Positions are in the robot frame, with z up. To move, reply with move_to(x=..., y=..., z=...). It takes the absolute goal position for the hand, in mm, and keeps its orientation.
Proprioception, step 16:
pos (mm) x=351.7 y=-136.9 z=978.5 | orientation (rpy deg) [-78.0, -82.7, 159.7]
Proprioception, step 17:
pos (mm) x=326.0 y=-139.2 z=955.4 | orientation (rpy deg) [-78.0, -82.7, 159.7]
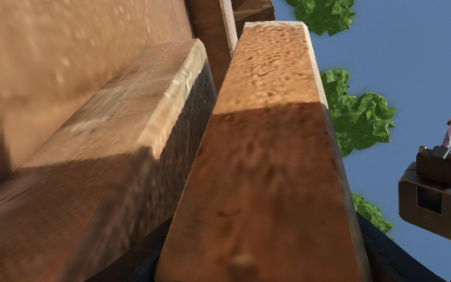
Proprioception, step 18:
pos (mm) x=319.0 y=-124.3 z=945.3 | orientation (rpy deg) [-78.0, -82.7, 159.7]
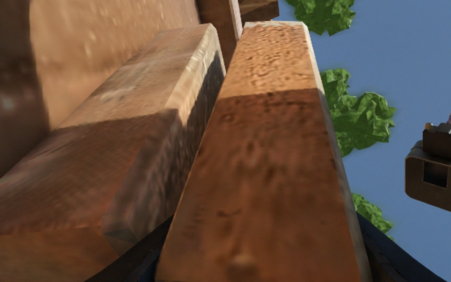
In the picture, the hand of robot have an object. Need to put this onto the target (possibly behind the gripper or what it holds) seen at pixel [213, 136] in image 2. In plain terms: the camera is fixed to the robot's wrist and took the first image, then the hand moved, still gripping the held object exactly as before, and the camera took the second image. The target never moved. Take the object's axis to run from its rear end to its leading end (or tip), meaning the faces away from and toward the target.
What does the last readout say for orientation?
[-78.0, -82.7, 159.7]
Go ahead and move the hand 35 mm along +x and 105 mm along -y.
move_to(x=354.0, y=-229.3, z=945.3)
